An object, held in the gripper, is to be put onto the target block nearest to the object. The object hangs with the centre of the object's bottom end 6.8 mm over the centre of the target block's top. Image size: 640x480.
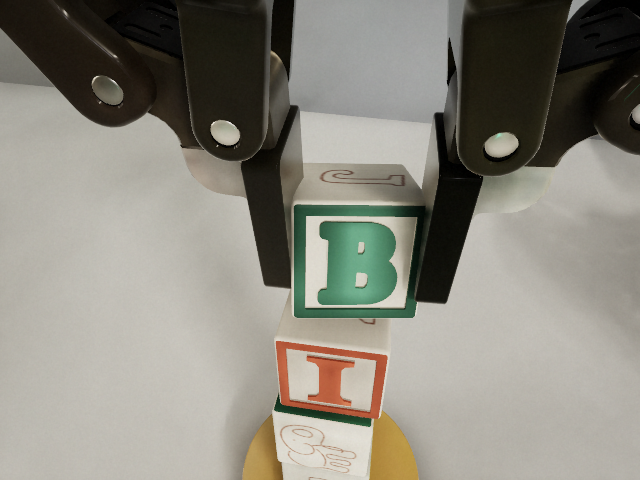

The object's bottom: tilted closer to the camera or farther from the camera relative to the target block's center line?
Closer
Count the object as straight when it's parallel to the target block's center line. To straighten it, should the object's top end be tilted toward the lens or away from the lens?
Toward the lens, 10 degrees.
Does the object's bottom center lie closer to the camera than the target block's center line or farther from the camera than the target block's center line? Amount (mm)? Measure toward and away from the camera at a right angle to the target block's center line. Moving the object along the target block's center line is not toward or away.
0 mm
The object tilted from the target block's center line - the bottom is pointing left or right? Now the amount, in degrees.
Left, 1°
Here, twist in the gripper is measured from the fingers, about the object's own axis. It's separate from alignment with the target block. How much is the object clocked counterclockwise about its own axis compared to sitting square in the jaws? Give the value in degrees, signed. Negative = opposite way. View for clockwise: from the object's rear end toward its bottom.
10
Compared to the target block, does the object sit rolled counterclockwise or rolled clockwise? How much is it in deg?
Counterclockwise, 11°
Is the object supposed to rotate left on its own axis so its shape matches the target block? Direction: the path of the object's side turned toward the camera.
Yes
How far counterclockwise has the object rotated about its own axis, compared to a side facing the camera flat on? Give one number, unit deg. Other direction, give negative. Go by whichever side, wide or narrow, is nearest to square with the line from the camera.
7
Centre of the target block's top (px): [338, 304]
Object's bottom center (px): [348, 286]
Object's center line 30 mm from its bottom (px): [355, 180]
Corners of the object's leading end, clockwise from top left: [294, 258], [393, 259], [417, 320], [291, 320]
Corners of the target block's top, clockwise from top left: [296, 264], [393, 274], [391, 354], [272, 339]
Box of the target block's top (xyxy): [272, 264, 393, 354]
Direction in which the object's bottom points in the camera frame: [-0.02, 0.90, 0.44]
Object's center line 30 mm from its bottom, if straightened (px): [354, 189]
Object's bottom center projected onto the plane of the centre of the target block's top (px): [347, 304]
